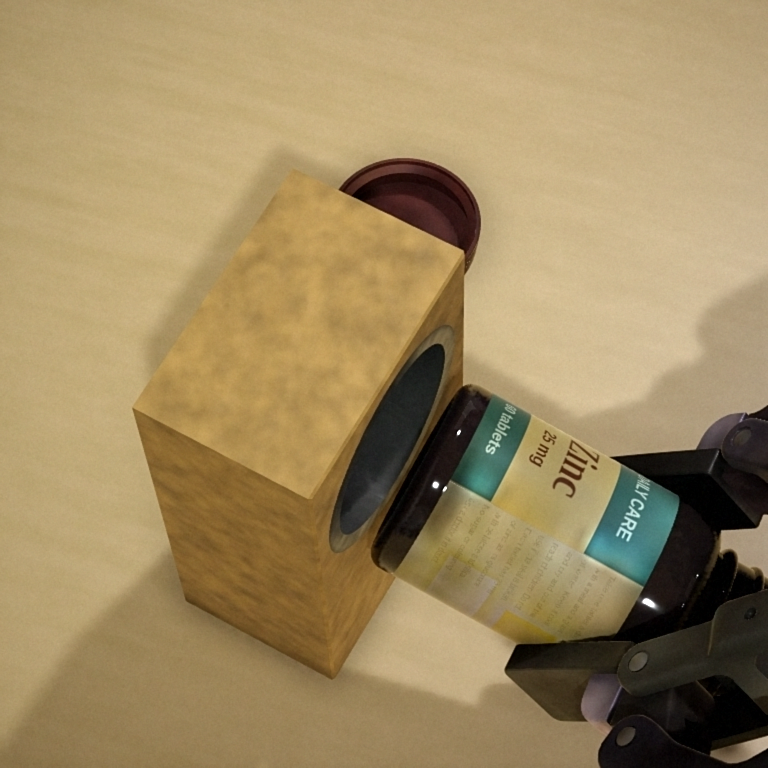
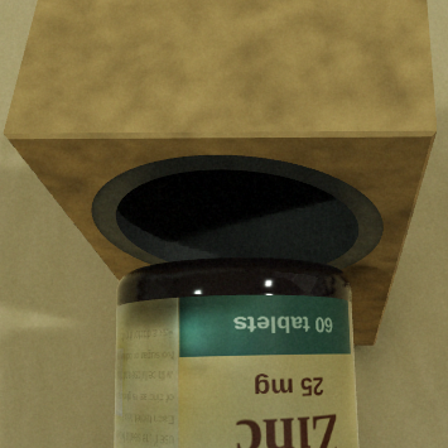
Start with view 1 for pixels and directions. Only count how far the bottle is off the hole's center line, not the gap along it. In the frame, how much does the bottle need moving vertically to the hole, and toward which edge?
3.6 mm, toward the top edge
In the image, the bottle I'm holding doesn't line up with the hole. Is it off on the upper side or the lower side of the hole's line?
lower
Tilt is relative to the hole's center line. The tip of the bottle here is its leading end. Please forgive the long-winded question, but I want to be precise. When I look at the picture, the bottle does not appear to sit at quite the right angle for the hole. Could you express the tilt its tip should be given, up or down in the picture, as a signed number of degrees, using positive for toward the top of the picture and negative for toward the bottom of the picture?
-1.9°
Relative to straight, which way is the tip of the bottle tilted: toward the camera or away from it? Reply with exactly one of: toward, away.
toward
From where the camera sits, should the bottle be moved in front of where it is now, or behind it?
in front
